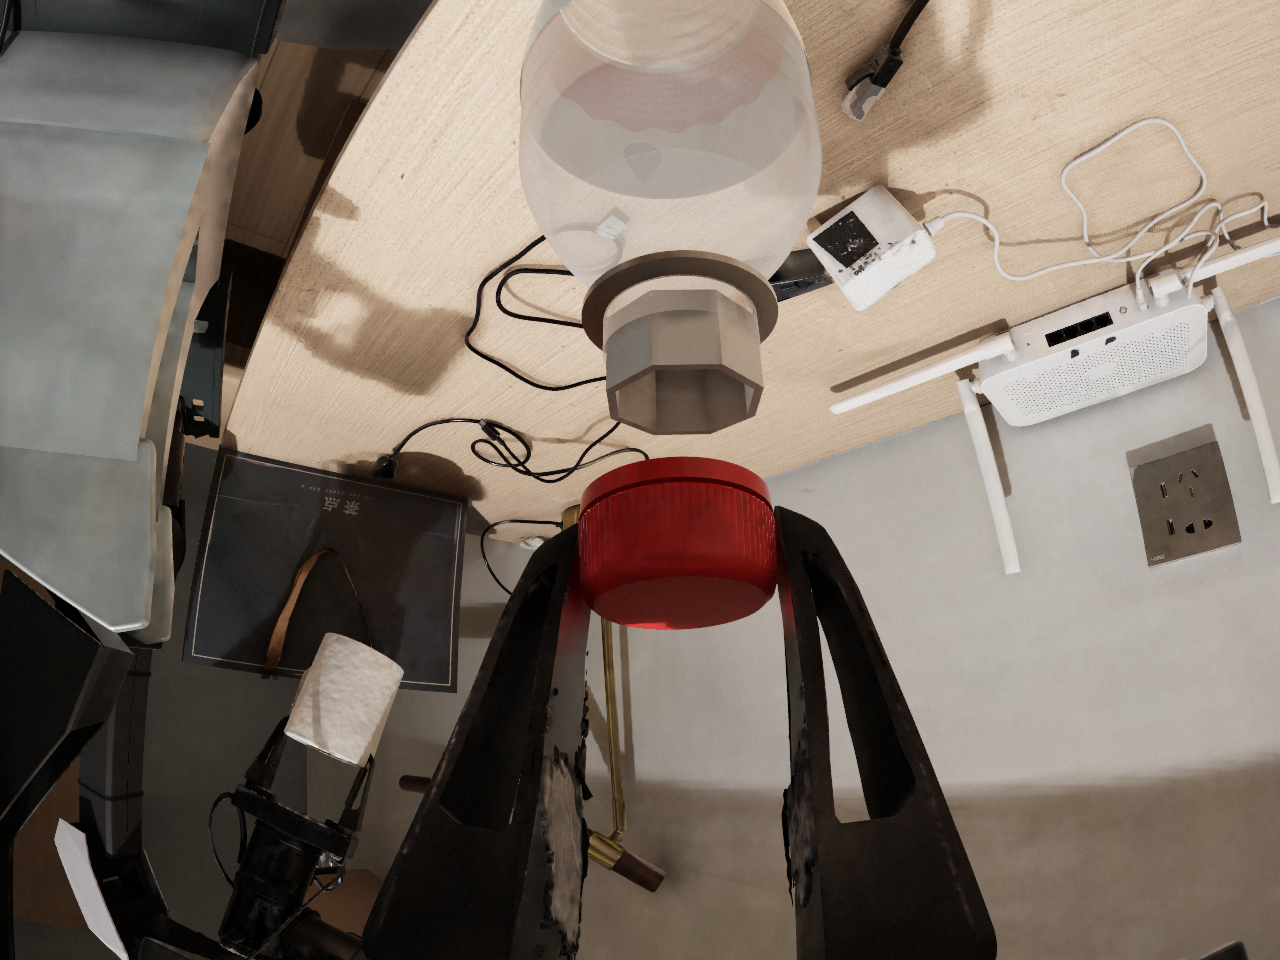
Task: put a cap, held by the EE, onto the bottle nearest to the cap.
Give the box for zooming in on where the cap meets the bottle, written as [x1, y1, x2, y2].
[480, 350, 820, 690]
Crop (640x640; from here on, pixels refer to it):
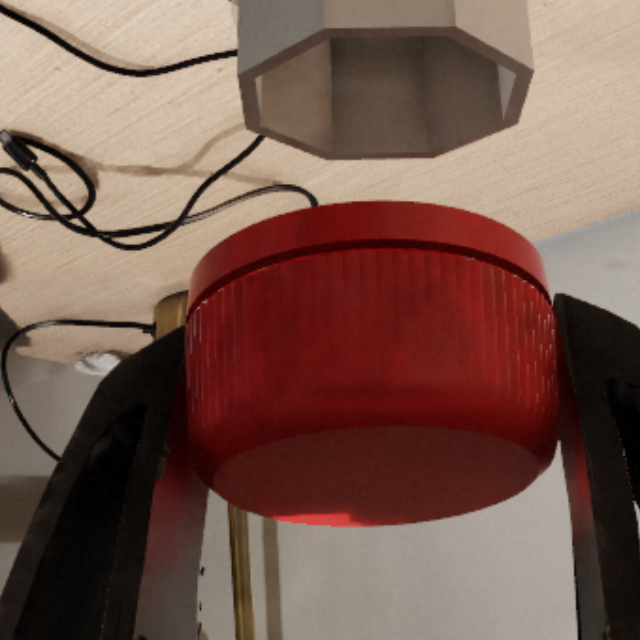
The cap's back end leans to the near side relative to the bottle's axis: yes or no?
Yes
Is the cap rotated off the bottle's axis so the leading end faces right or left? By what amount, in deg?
1° left
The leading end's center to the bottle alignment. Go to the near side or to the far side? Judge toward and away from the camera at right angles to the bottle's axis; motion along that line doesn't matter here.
Near side
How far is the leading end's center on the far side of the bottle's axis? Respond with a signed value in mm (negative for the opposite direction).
+8.5
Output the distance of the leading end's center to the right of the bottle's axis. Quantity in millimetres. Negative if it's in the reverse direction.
-2.1
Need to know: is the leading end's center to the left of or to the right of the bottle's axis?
Left
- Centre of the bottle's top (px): [384, 101]
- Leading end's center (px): [367, 293]
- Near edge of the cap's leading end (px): [361, 200]
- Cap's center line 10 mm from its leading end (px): [372, 401]
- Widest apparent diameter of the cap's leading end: 359 px
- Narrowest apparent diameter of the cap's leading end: 163 px
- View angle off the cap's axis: 63°
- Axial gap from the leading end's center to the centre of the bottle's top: 14.0 mm
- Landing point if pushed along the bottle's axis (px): [362, 144]
